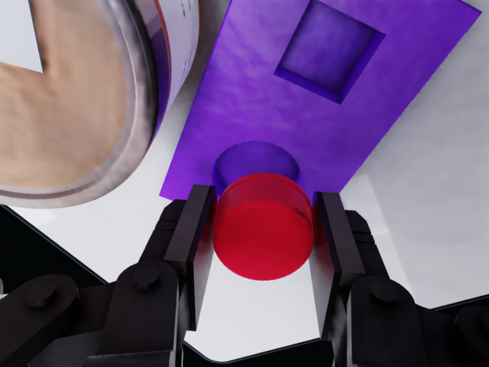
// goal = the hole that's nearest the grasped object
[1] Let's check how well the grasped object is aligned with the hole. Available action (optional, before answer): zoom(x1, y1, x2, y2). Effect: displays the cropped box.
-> zoom(150, 60, 330, 240)
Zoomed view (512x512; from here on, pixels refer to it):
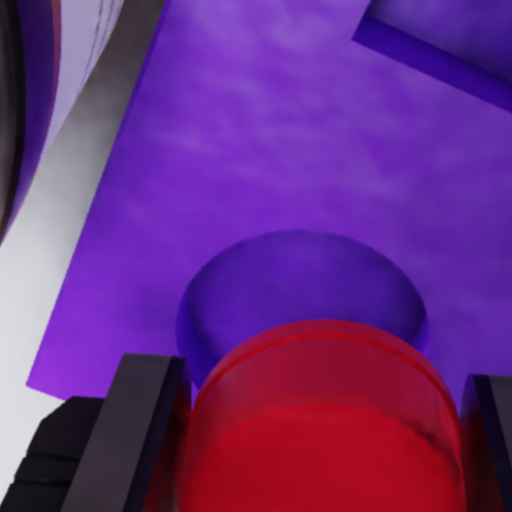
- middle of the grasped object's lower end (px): (323, 439)
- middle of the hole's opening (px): (301, 340)
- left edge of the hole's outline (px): (172, 328)
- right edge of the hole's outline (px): (431, 353)
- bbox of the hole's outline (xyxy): [175, 230, 429, 436]
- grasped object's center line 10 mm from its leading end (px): (320, 495)
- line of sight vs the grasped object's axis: 34°
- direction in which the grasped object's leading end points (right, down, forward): [0.07, -0.49, 0.87]

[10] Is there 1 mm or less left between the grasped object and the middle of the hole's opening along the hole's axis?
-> no
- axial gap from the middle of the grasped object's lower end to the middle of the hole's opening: 20 mm
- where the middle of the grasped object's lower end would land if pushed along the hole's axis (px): (331, 329)

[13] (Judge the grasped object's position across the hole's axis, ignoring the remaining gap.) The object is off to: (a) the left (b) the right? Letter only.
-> b

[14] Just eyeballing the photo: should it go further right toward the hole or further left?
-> It should go further left.

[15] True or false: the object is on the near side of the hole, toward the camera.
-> True

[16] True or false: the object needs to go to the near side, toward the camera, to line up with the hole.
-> False

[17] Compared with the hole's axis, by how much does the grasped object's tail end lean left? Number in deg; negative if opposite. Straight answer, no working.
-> -1

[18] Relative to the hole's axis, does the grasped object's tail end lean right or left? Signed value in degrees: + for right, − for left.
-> 1

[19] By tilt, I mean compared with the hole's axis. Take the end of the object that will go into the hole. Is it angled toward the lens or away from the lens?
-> Away from the lens
